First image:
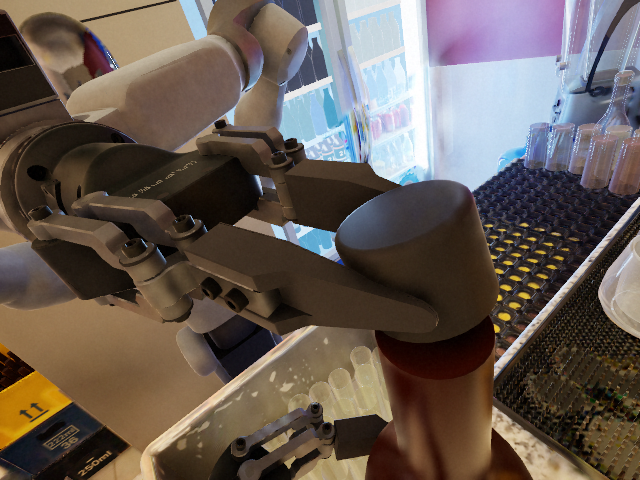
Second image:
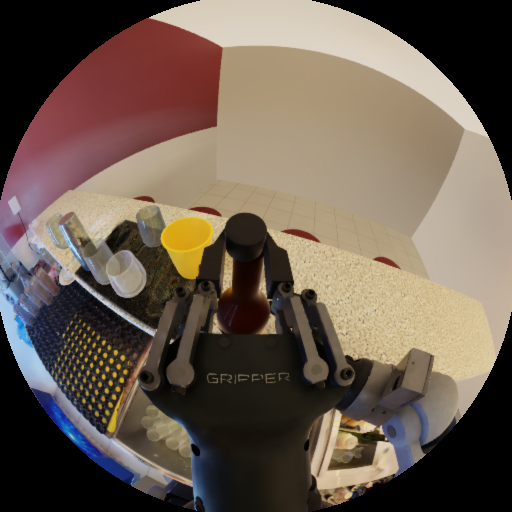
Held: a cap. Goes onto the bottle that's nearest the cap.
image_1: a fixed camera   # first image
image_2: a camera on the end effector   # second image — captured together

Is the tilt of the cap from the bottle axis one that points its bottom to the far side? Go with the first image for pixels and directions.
no
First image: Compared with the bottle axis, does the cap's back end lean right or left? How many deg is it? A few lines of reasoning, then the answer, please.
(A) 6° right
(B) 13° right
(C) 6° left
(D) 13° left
Bottom at (429, 293)
20 mm back along its center line: (402, 227)
If it were straight, that would be at (423, 227)
The difference has a component of 21.4 px left
At about 4.74 px/mm, that's 21.4 / 4.74 = 4.5 mm
Its back end leans asin(4.5 / 20) = 13° that way, so its bottom points right
Final answer: D
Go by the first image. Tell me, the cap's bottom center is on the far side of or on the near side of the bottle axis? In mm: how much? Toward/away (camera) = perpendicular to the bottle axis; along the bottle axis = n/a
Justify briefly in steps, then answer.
The first image: bottom at (429, 293), bottle at (430, 324)
The second image: bottom at (244, 245), bottle at (249, 248)
Let g be the gap along the axis, d the offset away from the first image's camera, and s the offset to the right in the first image
s ≈ 0.3 mm
In the first image it looks 7.4 mm out along the axis: 0.63 g + 0.78 d = 7.4
In the second image it looks 2.4 mm out along the axis: 0.71 g - 0.33 d + 0.62 s = 2.4
Solving: g = 5.5 mm, d = 5.1 mm
Final answer: 5.1 mm to the far side
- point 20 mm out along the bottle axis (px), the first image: (424, 262)
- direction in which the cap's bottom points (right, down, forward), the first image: [0.44, 0.81, 0.38]
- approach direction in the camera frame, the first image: [0.25, 0.80, 0.55]
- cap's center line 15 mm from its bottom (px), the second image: (245, 234)
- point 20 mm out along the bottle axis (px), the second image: (251, 230)
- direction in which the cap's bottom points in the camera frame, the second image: [-0.11, 0.48, 0.87]
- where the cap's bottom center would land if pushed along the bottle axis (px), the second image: (243, 249)
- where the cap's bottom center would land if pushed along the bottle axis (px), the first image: (430, 308)
